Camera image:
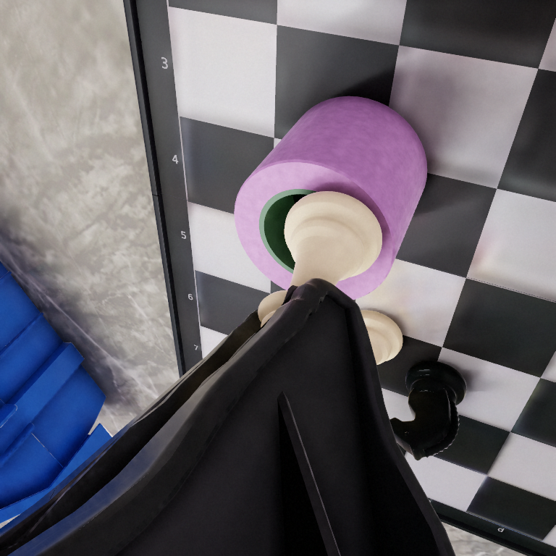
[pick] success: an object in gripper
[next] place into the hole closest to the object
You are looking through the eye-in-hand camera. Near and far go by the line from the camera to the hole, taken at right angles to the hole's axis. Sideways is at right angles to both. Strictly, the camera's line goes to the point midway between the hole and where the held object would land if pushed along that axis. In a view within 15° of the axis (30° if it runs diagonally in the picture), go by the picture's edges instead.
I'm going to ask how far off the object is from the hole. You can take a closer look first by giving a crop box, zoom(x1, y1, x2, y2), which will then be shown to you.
zoom(200, 120, 480, 400)
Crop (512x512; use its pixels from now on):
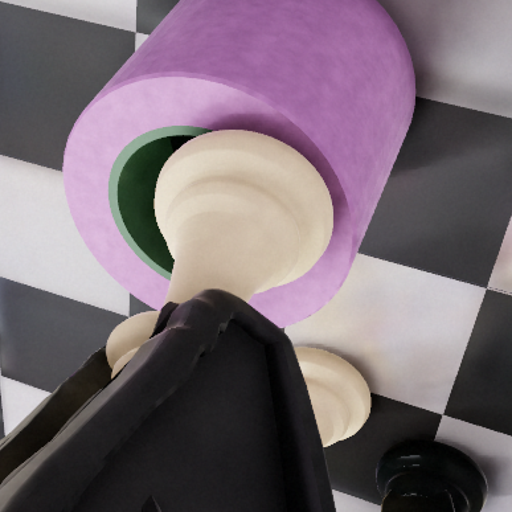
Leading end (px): (246, 202)
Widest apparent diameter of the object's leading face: 178 px
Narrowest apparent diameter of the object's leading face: 136 px
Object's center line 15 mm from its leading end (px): (216, 271)
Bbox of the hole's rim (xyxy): [117, 135, 290, 288]
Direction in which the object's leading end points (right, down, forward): [0.33, -0.66, 0.68]
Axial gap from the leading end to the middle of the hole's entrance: 1.7 mm
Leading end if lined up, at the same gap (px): (197, 222)
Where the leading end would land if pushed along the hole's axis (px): (250, 195)
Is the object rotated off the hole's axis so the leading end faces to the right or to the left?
Left
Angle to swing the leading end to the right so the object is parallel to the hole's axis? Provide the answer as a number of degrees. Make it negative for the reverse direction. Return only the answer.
4
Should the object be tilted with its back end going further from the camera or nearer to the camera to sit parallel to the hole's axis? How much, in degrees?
Nearer, 1°
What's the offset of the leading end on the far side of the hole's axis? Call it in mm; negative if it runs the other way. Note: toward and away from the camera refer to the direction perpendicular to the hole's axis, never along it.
-7.9
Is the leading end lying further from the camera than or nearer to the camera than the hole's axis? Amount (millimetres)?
Nearer, 7.9 mm
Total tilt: 5°
